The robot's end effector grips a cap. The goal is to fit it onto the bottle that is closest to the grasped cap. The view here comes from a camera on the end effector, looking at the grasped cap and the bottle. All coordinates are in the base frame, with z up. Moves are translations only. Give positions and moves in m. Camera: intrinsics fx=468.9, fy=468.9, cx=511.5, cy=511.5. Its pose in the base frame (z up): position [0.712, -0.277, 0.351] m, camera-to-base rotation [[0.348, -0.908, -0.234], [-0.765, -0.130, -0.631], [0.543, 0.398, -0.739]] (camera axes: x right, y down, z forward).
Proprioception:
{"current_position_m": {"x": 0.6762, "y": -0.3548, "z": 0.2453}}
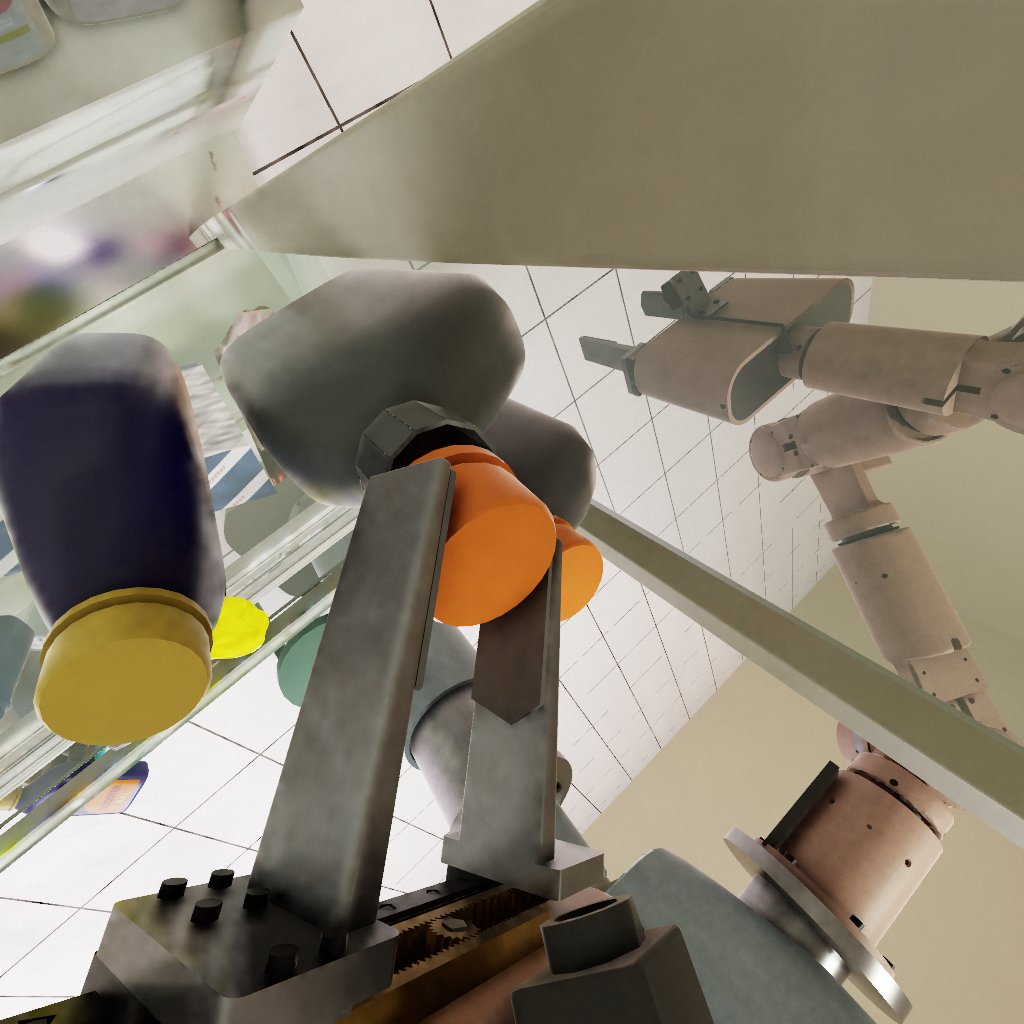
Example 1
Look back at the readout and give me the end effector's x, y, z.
{"x": 0.6762, "y": -0.3548, "z": 0.2453}
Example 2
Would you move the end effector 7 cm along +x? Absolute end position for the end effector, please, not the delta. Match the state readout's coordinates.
{"x": 0.7462, "y": -0.3548, "z": 0.2453}
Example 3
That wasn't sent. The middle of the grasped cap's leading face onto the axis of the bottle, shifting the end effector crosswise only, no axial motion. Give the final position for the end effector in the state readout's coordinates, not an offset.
{"x": 0.6835, "y": -0.3534, "z": 0.2453}
